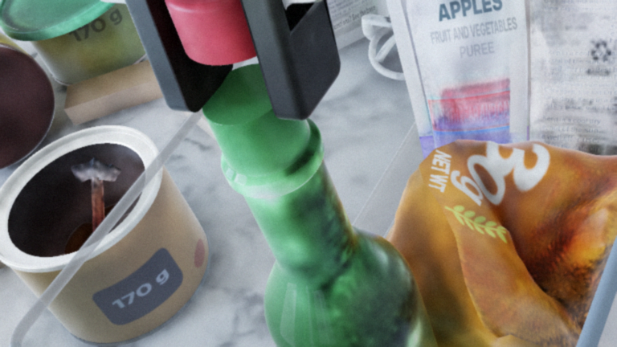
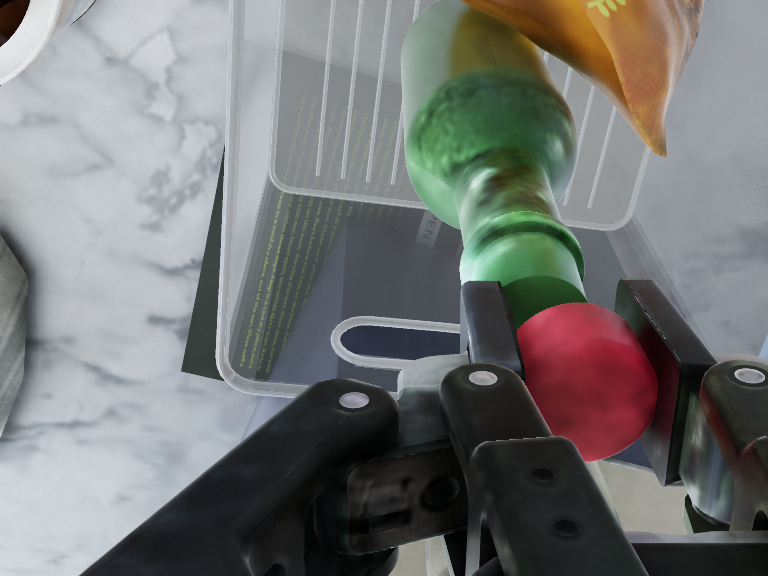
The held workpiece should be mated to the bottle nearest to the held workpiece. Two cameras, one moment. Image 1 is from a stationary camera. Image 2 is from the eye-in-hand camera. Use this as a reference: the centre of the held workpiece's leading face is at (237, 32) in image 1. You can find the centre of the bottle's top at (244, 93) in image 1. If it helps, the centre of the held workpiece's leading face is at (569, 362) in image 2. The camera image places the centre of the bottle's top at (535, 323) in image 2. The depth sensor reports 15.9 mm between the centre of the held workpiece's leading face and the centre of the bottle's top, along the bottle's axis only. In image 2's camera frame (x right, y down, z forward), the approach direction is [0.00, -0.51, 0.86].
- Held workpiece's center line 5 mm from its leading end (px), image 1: (231, 13)
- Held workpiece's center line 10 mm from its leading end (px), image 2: (582, 393)
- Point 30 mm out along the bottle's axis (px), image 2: (561, 423)
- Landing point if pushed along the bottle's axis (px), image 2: (555, 313)
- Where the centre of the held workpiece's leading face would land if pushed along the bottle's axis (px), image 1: (261, 87)
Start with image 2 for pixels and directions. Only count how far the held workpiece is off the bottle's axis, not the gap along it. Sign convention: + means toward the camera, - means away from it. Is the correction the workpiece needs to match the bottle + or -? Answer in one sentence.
The correction is -.
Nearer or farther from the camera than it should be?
nearer
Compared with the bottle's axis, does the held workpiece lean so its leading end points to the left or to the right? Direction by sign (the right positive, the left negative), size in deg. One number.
-2.8
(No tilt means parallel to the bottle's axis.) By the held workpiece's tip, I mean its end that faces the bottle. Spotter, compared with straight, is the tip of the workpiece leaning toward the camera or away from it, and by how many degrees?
Away from the camera, 3.7°
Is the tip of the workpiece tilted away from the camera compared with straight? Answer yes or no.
yes
